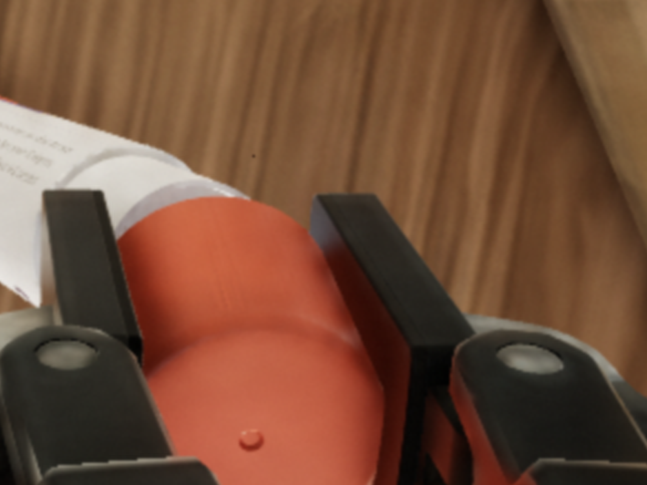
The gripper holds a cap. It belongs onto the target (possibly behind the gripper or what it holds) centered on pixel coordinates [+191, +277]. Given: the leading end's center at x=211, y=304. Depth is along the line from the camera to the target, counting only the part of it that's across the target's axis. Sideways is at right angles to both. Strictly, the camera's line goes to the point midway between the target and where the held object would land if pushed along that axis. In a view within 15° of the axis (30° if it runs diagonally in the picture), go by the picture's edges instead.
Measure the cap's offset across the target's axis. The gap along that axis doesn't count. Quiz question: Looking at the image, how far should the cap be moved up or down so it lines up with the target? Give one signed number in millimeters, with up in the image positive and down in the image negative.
+1.6 mm

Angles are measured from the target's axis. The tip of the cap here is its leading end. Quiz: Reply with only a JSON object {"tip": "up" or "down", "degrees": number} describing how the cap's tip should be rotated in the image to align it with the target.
{"tip": "down", "degrees": 22}

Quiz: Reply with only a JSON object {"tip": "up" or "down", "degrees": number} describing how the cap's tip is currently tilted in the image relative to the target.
{"tip": "up", "degrees": 22}

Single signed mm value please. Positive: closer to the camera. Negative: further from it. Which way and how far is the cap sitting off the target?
0.9

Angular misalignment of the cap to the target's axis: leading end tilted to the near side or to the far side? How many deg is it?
far side, 8°
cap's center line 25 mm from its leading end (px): x=250, y=436
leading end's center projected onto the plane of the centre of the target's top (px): x=179, y=287
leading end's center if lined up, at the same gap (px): x=224, y=294
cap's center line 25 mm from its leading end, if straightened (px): x=330, y=365
